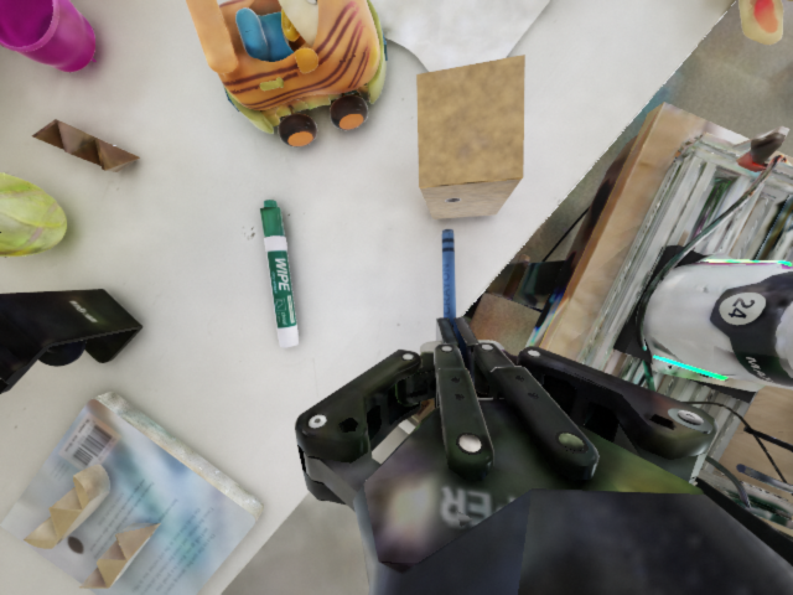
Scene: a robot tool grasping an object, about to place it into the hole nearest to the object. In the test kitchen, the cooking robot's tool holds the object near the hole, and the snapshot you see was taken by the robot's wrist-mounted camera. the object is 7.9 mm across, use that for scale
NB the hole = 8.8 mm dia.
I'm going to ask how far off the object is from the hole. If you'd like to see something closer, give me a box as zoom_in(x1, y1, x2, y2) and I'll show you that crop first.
zoom_in(370, 160, 500, 290)
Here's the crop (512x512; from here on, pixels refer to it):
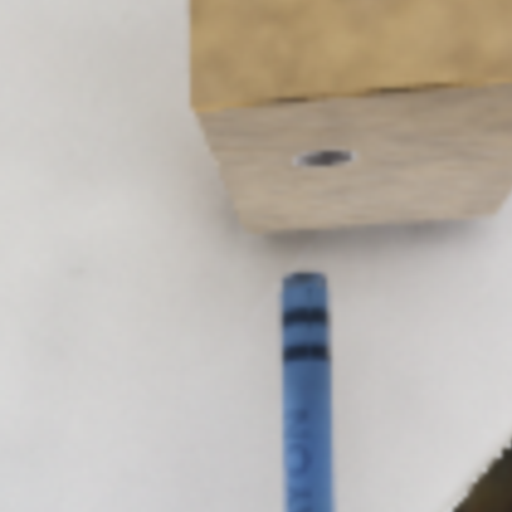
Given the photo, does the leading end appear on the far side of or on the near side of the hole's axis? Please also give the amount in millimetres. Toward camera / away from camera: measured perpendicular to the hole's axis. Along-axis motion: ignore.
Can't tell exactly from this view: probably between 8.0 mm to the near side and 5.0 mm to the far side. I'd look again from closer, or from another side.
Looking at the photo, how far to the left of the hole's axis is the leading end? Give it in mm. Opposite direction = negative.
3.5
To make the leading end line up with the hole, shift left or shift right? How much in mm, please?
3.5 mm right
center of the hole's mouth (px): x=324, y=158
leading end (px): x=304, y=277
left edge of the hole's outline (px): x=296, y=160
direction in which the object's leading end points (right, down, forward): [-0.01, -1.00, 0.09]
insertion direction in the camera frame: [-0.03, -1.00, -0.09]
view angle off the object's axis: 72°
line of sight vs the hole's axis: 76°
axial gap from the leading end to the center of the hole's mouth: 18.5 mm
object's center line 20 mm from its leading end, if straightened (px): x=305, y=401
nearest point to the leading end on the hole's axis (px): x=325, y=276
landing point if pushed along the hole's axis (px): x=302, y=160
